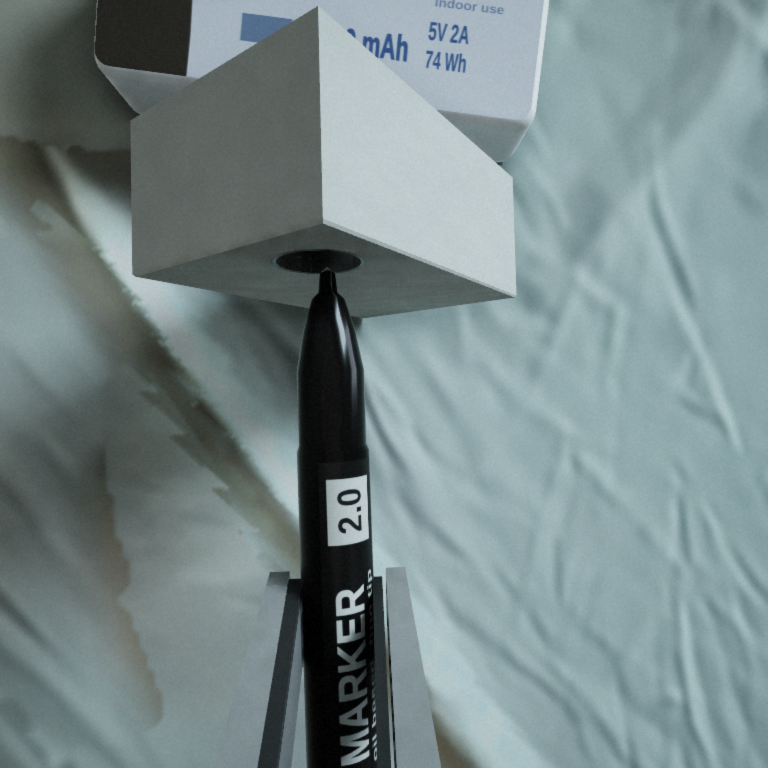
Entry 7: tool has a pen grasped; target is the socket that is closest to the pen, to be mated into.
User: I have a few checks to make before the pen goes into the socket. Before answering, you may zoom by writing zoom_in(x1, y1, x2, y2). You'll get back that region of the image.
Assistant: zoom_in(180, 190, 470, 480)
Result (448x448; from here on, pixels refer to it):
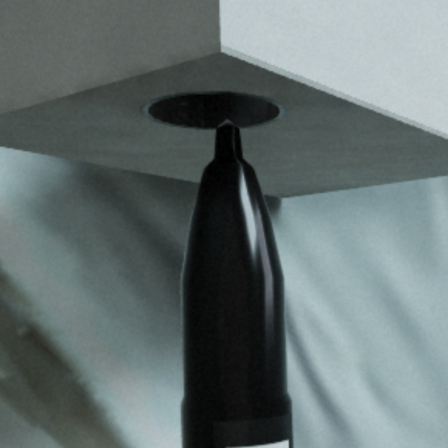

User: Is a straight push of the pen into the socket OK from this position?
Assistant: No. Move the pen 2 mm left. Then slide it straight in.
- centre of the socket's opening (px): (214, 112)
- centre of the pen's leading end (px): (227, 118)
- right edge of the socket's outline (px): (280, 112)
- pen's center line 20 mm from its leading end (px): (232, 266)
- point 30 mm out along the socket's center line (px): (219, 336)
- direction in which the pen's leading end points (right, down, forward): [-0.03, -1.00, 0.02]
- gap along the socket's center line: 1 mm
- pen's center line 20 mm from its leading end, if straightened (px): (230, 266)
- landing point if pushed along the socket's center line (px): (227, 113)
